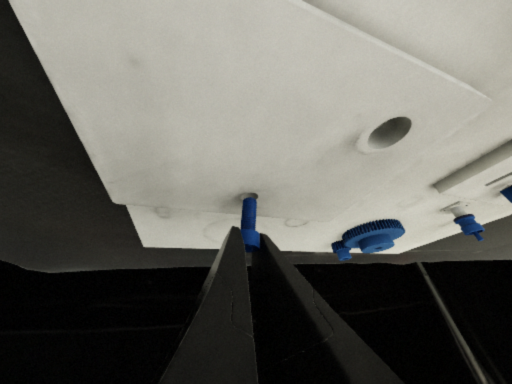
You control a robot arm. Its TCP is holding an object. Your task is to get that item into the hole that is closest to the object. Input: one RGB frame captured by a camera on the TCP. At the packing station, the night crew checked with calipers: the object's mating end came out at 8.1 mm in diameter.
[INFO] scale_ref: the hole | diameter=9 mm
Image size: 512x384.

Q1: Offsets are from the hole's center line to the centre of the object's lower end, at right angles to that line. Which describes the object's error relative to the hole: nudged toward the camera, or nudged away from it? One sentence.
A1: It's nudged toward the camera.

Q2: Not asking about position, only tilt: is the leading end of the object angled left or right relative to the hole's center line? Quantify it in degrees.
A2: 7° right
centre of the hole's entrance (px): [250, 197]
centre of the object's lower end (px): [249, 201]
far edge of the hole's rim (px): [251, 201]
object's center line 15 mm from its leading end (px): [248, 224]
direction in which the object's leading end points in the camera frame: [0.04, -0.81, 0.59]
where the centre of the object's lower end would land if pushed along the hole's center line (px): [249, 195]
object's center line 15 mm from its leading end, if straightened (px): [251, 224]
